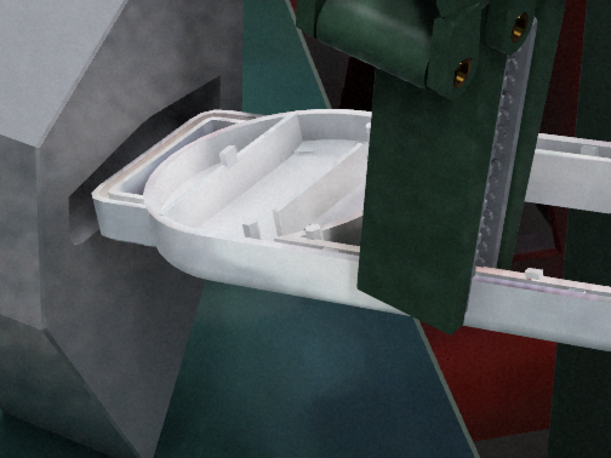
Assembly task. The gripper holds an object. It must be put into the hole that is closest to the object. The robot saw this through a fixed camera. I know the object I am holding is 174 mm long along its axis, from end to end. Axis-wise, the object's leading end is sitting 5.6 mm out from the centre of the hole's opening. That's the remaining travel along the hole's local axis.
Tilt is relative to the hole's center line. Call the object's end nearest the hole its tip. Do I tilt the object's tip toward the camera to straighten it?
Yes.
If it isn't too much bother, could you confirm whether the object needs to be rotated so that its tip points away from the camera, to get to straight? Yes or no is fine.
No
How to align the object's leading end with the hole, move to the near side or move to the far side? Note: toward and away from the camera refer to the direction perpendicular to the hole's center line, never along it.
far side
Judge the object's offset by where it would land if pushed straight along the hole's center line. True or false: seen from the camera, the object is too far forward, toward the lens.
True
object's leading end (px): (149, 171)
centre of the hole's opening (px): (147, 154)
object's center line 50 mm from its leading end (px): (323, 197)
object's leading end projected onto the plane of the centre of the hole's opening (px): (130, 164)
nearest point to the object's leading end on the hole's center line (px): (166, 161)
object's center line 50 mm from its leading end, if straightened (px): (334, 237)
